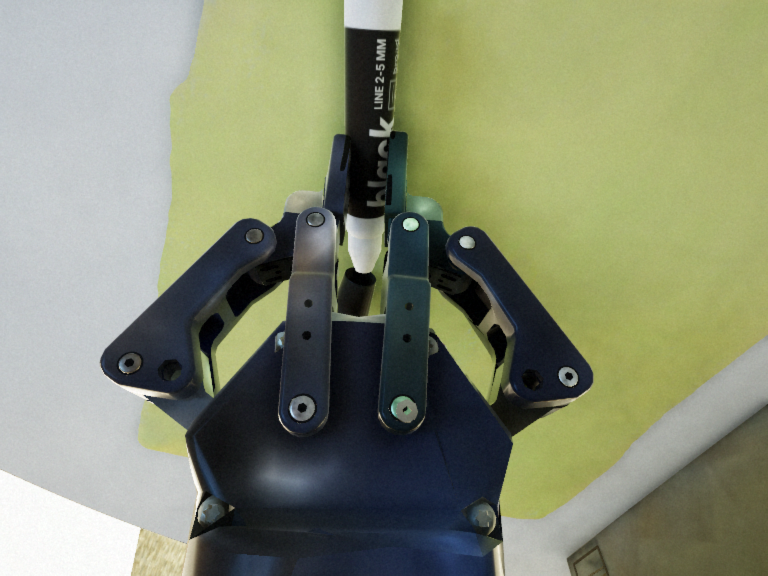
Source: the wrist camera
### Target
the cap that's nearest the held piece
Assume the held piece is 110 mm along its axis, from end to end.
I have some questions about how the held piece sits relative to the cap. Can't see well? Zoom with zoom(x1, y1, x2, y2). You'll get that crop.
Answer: zoom(300, 190, 450, 340)
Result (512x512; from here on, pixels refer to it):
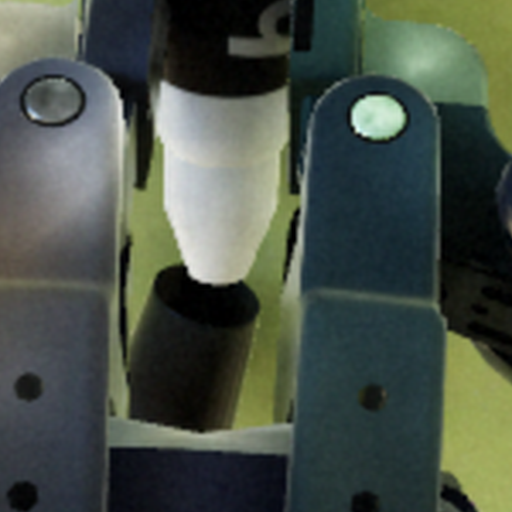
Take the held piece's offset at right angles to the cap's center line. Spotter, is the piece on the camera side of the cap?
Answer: Yes
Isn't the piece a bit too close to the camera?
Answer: Yes
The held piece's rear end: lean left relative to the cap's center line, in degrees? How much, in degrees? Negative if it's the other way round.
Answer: +12.7
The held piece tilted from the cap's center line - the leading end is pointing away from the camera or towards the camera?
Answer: away
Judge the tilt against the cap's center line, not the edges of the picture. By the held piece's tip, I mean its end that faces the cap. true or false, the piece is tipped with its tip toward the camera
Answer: false
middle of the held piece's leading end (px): (218, 267)
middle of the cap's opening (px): (206, 296)
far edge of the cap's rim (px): (214, 269)
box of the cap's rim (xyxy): [153, 265, 258, 328]
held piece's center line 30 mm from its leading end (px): (225, 55)
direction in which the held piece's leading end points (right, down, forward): [-0.06, 0.82, 0.57]
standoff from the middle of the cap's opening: 6 mm
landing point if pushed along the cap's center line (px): (206, 305)
